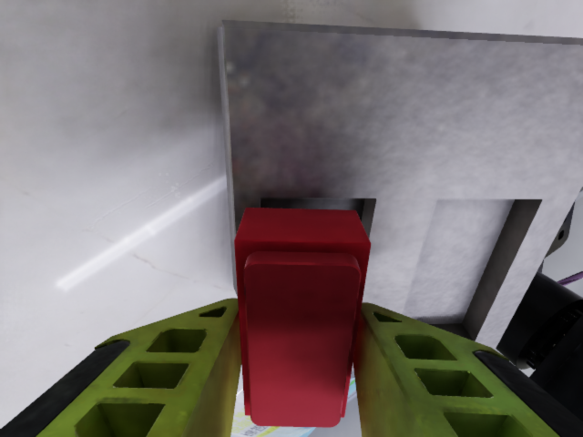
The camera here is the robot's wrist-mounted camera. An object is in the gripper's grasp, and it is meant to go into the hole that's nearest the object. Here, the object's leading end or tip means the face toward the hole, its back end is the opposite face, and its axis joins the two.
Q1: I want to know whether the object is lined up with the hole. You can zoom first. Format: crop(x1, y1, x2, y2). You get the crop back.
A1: crop(160, 110, 460, 410)
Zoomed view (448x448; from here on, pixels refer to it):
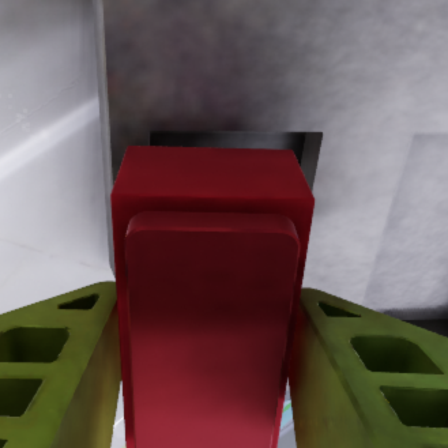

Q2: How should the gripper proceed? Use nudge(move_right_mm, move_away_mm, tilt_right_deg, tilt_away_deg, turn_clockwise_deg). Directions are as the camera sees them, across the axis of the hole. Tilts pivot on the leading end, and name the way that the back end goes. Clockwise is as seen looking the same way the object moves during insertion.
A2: nudge(5.5, 3.2, 4, 5, 1)

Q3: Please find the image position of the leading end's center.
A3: (204, 280)

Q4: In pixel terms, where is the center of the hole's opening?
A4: (225, 259)

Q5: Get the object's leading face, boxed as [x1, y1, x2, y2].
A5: [126, 145, 293, 383]

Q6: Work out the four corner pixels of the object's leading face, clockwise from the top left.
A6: (126, 145), (293, 149), (264, 383), (136, 380)

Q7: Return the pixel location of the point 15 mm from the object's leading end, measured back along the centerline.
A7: (205, 331)

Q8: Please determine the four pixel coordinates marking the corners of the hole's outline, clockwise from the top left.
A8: (148, 130), (323, 131), (281, 353), (151, 357)

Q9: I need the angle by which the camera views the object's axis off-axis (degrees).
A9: 39

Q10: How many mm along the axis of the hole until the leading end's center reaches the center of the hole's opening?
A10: 9.1 mm

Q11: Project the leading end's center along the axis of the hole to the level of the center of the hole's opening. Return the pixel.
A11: (201, 253)
